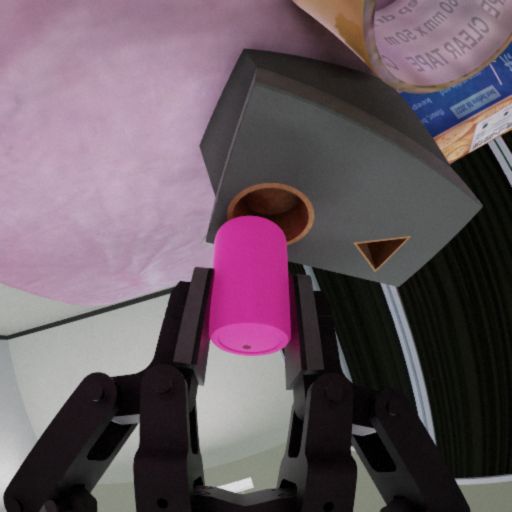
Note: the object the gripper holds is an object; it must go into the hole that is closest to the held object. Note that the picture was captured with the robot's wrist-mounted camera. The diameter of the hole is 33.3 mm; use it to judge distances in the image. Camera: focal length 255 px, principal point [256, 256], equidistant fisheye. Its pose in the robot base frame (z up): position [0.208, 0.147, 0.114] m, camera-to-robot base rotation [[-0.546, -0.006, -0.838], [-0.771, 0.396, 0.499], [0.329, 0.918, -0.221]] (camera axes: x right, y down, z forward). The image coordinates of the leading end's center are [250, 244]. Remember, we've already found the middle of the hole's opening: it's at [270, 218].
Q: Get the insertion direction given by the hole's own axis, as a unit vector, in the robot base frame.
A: [-0.55, 0.00, -0.84]

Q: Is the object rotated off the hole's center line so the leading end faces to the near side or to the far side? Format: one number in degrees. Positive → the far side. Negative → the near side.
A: 5

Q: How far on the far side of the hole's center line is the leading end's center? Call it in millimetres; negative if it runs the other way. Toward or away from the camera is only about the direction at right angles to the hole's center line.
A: 9.9

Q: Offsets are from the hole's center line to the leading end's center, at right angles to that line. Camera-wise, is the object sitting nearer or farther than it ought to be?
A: farther

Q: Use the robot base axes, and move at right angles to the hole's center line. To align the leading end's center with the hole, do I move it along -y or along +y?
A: -y

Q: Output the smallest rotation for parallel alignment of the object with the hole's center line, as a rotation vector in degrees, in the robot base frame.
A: [-3, -3, 2]
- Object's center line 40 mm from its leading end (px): [247, 323]
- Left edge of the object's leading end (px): [215, 243]
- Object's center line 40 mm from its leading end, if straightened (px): [246, 327]
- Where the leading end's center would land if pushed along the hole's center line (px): [251, 234]
